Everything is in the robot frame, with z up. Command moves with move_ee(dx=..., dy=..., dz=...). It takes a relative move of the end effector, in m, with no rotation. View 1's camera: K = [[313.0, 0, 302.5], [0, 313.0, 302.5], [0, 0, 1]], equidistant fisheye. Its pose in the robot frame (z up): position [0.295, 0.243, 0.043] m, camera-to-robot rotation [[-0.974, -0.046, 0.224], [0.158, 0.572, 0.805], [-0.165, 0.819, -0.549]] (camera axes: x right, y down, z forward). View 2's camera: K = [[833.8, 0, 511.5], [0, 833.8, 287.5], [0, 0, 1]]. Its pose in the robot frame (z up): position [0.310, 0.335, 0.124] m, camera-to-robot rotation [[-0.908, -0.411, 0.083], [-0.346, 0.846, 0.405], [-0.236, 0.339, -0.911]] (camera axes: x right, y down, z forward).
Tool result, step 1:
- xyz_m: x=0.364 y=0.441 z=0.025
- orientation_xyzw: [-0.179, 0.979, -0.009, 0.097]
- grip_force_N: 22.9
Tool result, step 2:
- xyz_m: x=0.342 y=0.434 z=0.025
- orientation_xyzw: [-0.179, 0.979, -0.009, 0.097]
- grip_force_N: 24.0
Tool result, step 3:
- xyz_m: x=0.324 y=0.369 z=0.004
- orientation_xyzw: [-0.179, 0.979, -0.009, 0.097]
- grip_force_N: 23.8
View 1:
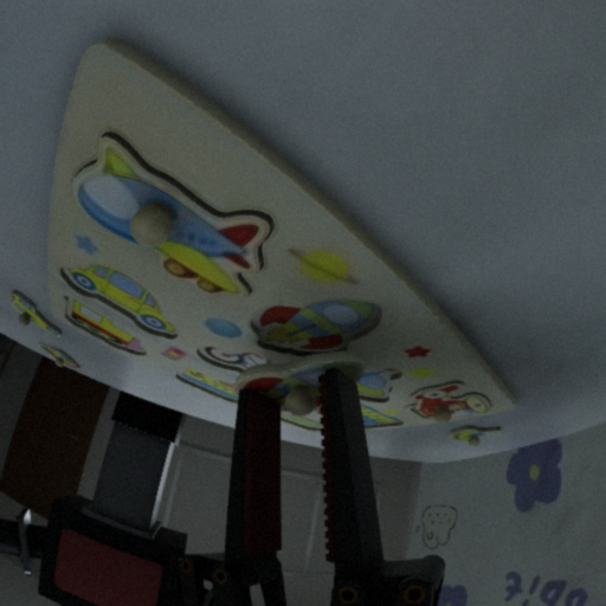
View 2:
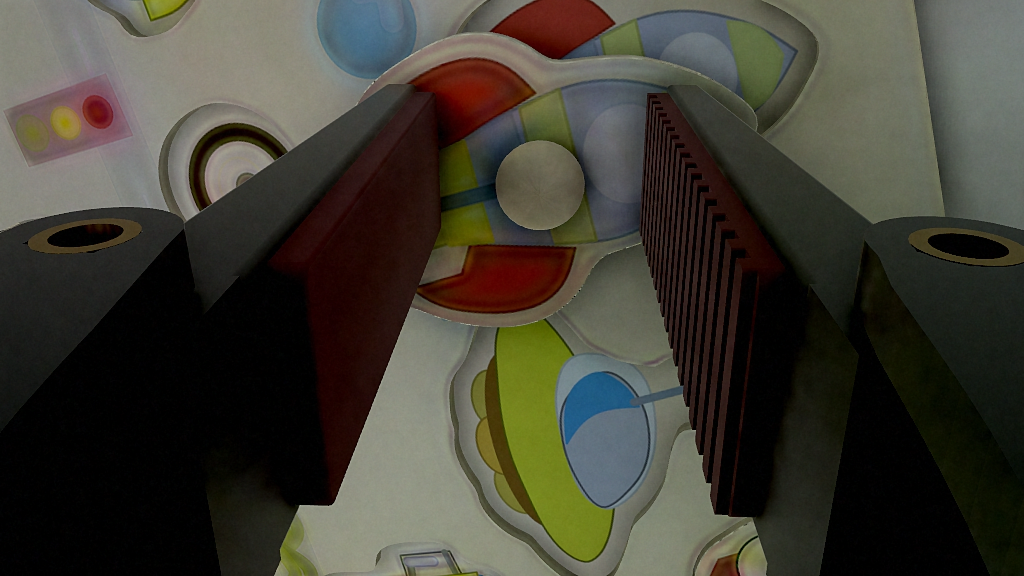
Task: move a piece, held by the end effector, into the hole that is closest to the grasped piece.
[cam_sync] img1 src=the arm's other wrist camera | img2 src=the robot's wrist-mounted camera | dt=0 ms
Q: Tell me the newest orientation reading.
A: [-0.179, 0.979, -0.009, 0.097]

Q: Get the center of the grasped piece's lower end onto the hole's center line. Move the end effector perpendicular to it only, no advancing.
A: move_ee(dx=-0.005, dy=-0.011, dz=0.000)

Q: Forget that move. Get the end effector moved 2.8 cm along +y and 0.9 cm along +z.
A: move_ee(dx=0.000, dy=0.028, dz=0.009)
